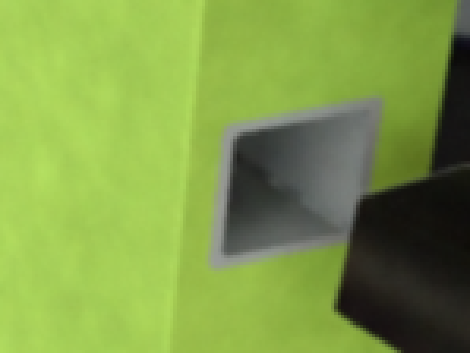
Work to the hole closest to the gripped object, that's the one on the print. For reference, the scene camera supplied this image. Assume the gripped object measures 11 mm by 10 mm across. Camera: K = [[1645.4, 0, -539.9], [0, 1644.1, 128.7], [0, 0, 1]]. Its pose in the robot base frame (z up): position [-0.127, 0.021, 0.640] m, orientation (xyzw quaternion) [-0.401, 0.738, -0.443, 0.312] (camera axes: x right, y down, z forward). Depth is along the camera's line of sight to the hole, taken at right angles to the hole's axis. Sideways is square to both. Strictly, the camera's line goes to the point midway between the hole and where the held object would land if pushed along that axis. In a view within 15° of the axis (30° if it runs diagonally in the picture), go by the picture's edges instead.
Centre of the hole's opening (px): [295, 183]
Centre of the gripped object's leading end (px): [398, 237]
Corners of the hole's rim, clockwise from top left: [234, 134], [370, 108], [352, 230], [221, 258]
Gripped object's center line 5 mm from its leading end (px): [458, 269]
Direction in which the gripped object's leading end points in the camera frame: [-0.38, -0.40, 0.83]
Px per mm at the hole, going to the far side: 9.3
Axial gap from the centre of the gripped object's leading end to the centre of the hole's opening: 13.9 mm
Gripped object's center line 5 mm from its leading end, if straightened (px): [450, 268]
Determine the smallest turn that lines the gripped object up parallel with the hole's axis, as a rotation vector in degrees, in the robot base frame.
[1, 3, -9]
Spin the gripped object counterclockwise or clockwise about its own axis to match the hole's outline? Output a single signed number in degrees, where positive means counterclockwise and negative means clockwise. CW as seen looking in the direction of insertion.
+1
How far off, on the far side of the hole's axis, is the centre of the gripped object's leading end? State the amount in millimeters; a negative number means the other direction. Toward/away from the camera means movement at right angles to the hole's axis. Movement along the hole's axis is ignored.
-3.5
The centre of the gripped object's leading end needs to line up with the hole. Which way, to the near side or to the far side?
Far side
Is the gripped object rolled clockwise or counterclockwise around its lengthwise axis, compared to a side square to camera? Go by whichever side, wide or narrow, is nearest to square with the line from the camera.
Counterclockwise
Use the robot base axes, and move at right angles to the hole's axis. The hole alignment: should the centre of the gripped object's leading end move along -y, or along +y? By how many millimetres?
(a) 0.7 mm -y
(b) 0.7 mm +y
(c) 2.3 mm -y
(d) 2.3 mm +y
c
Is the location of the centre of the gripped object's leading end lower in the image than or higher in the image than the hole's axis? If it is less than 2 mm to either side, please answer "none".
none
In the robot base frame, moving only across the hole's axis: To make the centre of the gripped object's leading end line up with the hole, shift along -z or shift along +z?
-z
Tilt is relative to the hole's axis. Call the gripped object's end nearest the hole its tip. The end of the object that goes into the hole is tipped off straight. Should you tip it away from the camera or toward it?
away
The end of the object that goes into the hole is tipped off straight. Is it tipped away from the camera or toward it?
toward
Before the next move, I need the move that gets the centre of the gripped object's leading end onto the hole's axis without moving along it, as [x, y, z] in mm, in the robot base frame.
[-0.7, -2.3, -2.6]
